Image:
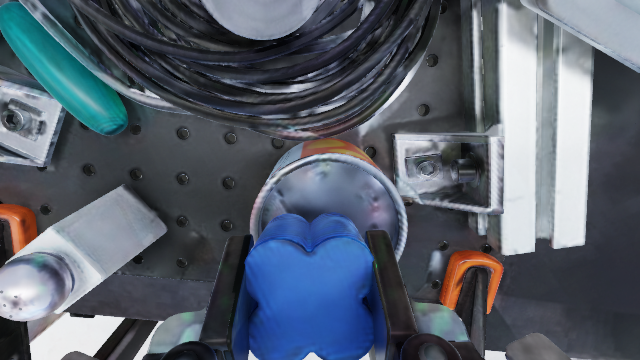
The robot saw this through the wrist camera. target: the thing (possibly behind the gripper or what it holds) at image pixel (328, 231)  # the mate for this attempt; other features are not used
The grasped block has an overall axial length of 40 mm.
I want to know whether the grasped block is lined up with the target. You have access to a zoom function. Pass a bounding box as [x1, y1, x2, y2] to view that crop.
[160, 50, 470, 360]
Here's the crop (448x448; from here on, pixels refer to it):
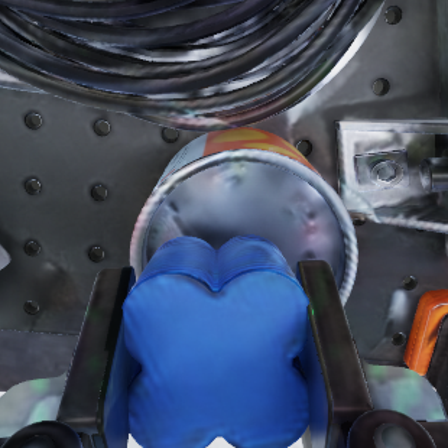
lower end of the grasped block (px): [218, 302]
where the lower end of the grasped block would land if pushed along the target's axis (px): [218, 289]
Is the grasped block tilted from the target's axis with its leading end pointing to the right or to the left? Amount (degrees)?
1 deg left
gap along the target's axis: 8 mm
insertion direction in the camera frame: [-0.02, -0.25, 0.97]
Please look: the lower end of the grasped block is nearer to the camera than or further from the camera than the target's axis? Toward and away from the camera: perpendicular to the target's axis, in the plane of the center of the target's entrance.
further
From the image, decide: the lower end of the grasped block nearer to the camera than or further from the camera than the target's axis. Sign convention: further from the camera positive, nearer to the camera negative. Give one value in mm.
8
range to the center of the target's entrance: 14.2 cm
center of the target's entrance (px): [243, 262]
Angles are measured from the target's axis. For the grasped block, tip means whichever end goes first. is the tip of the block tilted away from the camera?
yes
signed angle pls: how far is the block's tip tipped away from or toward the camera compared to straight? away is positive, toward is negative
+10°
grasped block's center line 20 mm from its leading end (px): [217, 328]
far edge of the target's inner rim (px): [248, 352]
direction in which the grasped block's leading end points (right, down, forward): [-0.02, -0.07, 1.00]
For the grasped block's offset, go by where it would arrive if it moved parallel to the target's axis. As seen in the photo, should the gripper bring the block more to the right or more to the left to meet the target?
It should bring it more to the right.
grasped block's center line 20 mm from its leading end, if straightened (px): [218, 342]
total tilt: 10 deg
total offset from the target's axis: 11 mm
